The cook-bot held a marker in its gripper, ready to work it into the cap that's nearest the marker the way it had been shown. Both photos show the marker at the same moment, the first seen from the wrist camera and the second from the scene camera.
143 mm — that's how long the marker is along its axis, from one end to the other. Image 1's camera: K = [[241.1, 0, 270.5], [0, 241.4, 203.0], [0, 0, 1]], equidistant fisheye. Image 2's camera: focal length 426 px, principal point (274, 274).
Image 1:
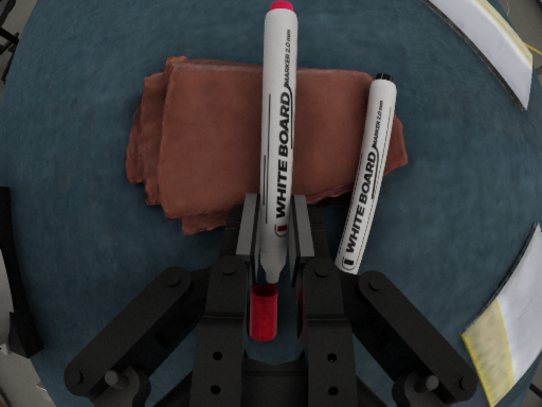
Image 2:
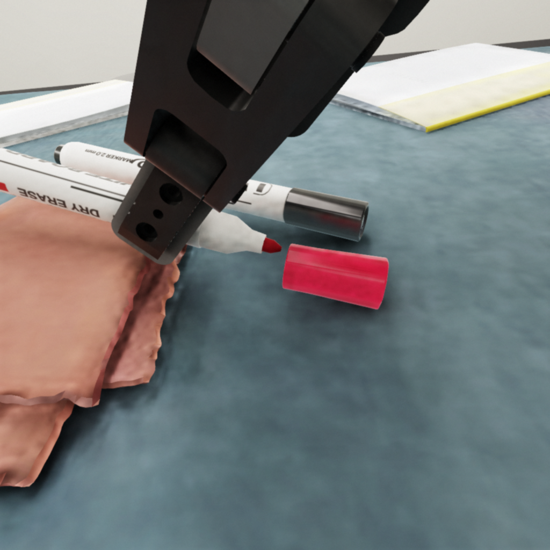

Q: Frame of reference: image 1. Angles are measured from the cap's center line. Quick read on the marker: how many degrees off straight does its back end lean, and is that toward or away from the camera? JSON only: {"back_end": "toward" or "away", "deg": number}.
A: {"back_end": "toward", "deg": 7}
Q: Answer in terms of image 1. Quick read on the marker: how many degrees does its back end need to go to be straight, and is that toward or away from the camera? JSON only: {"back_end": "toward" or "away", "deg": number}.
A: {"back_end": "away", "deg": 7}
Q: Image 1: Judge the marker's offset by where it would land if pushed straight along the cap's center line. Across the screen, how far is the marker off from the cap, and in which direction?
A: 4 mm to the right
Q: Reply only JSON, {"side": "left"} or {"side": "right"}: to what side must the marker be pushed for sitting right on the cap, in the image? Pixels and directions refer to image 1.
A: {"side": "left"}
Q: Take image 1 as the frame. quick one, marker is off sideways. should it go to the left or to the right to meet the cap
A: to the left
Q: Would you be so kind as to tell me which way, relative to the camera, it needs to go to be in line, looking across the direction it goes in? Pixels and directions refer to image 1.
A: Away from the camera
